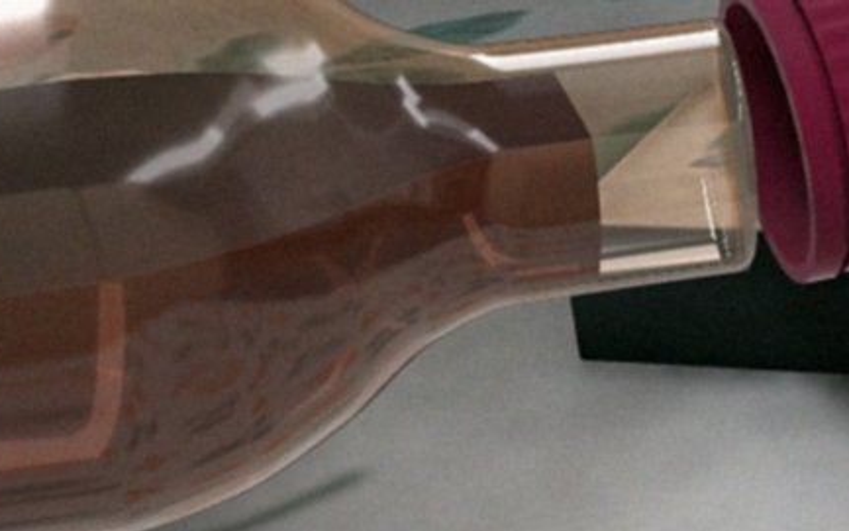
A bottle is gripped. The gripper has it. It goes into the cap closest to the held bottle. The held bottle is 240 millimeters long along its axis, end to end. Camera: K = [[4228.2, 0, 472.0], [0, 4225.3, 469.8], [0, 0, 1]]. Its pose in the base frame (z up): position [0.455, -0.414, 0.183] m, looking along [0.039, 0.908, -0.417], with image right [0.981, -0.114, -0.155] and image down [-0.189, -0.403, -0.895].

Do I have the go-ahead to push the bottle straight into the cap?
No. Tilt the bottle's rear end 7° toward the bottom of the picture, pivoting on its leading end. Then slide it straight in.

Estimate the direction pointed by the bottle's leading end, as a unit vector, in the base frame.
[0.99, 0.06, -0.08]

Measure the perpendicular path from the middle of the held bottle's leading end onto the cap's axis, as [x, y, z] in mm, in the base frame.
[0.0, 0.3, 0.0]

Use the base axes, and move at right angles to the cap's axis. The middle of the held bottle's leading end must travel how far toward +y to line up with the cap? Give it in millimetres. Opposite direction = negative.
0

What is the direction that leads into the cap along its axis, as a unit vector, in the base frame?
[0.99, 0.13, 0.01]
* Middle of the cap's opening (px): (767, 134)
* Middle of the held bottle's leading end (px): (730, 144)
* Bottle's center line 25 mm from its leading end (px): (482, 176)
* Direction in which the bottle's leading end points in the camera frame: [0.98, -0.13, 0.12]
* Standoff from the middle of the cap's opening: 4 mm
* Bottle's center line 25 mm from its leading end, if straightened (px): (489, 205)
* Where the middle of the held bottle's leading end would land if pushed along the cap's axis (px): (768, 135)
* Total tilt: 7°
